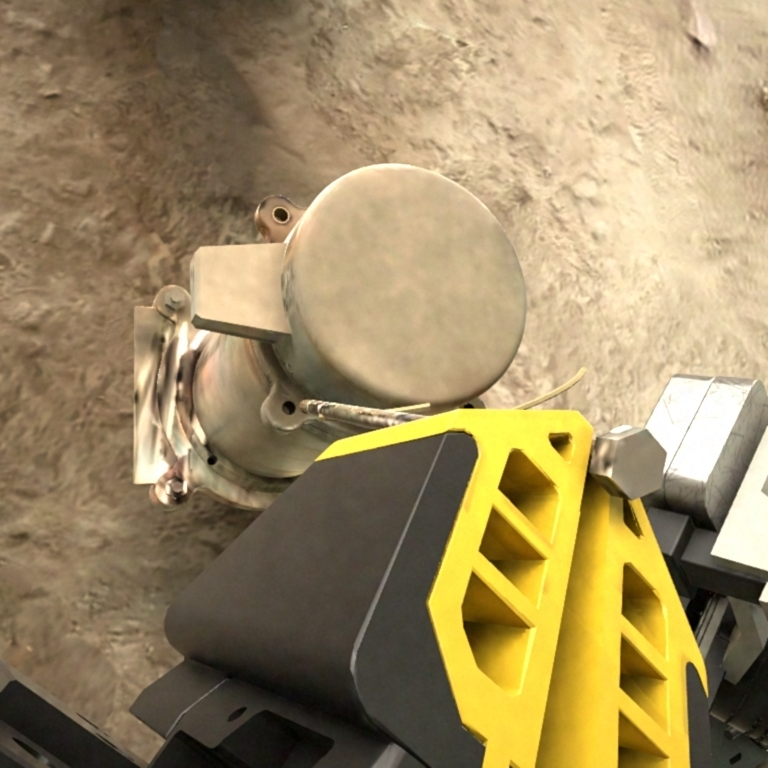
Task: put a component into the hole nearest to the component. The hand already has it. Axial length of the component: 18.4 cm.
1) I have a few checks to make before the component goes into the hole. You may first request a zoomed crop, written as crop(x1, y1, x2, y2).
crop(250, 350, 350, 450)
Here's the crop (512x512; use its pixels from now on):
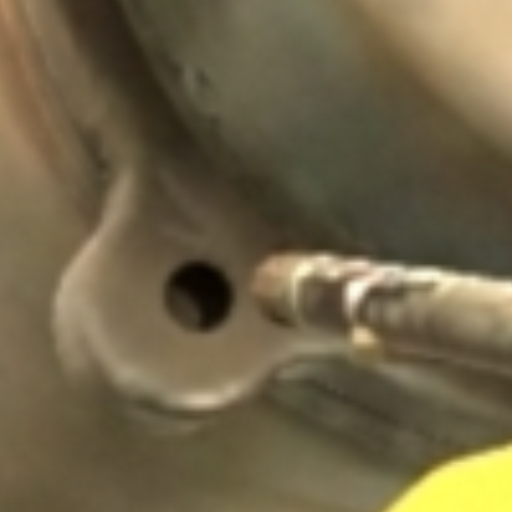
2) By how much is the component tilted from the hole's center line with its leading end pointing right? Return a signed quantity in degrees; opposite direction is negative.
1
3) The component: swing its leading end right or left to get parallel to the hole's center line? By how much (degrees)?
left, 1°
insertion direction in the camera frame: [-0.39, 0.22, 0.90]
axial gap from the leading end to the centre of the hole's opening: 27.0 mm
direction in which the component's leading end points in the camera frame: [-0.36, -0.02, 0.93]
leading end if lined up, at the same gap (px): [297, 228]
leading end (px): [285, 289]
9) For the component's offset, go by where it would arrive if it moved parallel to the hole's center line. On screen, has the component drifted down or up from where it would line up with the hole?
Down
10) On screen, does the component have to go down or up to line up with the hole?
Up
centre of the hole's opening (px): [198, 297]
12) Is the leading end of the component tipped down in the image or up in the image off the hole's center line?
up
